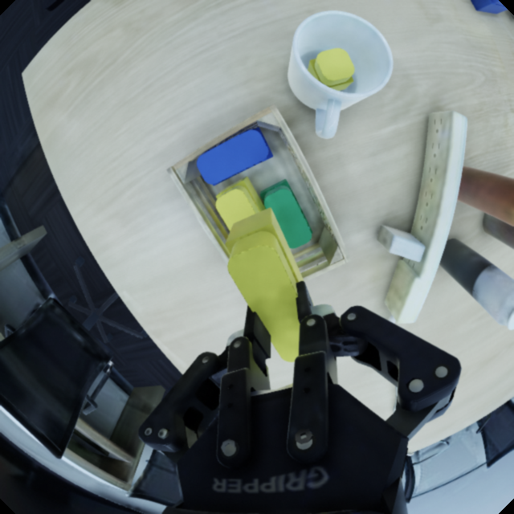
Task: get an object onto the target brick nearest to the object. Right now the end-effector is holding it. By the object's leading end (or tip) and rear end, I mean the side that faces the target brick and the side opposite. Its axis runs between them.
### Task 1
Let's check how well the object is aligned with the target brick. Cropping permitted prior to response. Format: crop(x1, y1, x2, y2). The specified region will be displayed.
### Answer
crop(150, 170, 350, 370)
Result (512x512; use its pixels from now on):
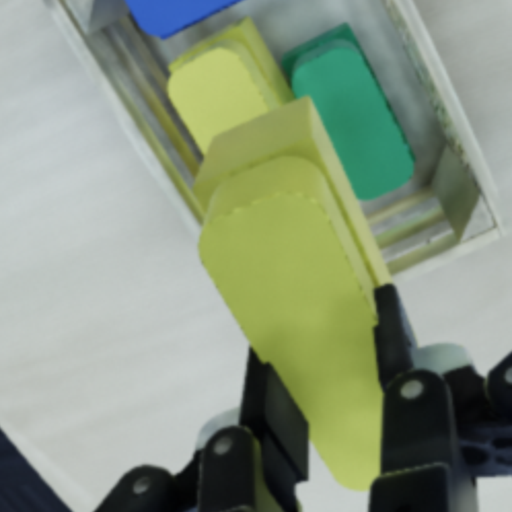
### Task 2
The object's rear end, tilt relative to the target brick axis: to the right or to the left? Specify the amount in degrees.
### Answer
1° right
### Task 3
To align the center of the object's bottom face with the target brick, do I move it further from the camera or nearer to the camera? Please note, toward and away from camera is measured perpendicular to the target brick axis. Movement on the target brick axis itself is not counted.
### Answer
nearer
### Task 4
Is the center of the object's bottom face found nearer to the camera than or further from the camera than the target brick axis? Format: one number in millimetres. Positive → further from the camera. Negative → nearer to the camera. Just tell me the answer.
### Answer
23
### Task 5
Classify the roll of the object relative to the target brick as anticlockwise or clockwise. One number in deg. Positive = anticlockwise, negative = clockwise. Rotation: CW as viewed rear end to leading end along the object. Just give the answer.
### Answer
-4
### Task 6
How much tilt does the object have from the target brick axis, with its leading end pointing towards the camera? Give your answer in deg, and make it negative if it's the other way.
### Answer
1
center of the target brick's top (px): (354, 126)
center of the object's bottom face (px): (324, 249)
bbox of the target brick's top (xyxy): [291, 48, 412, 199]
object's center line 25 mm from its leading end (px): (327, 292)
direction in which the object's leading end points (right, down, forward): [0.04, -0.44, 0.90]
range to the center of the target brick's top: 23.3 cm
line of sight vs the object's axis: 29°
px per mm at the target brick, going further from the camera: 2.6
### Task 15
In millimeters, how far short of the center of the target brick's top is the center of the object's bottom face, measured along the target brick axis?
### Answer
Hard to tell from this far: about 41 to 66 mm. A closer look would settle it.
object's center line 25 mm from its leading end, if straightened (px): (325, 291)
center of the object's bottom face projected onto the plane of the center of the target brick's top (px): (322, 187)
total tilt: 2°
